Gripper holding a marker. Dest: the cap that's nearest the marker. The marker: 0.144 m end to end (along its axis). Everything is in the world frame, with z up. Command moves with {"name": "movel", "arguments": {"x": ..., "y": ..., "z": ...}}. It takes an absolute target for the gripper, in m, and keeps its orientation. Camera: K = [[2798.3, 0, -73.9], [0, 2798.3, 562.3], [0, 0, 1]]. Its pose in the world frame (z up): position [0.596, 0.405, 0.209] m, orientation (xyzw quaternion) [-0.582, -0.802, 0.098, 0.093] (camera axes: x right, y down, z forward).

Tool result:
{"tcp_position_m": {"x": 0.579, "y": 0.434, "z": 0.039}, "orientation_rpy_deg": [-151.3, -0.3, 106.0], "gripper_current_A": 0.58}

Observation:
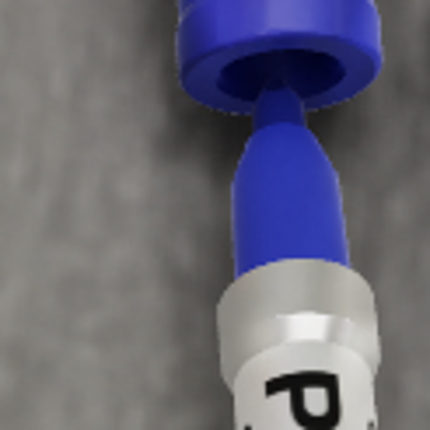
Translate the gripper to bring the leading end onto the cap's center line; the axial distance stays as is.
{"name": "movel", "arguments": {"x": 0.579, "y": 0.434, "z": 0.039}}

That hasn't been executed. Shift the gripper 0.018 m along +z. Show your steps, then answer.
Now at {"x": 0.579, "y": 0.434, "z": 0.039}
Move by {"x": 0.000, "y": 0.000, "z": 0.018}
x: 0.579 + 0.000 = 0.579
y: 0.434 + 0.000 = 0.434
z: 0.039 + 0.018 = 0.057
Final answer: {"name": "movel", "arguments": {"x": 0.579, "y": 0.434, "z": 0.057}}
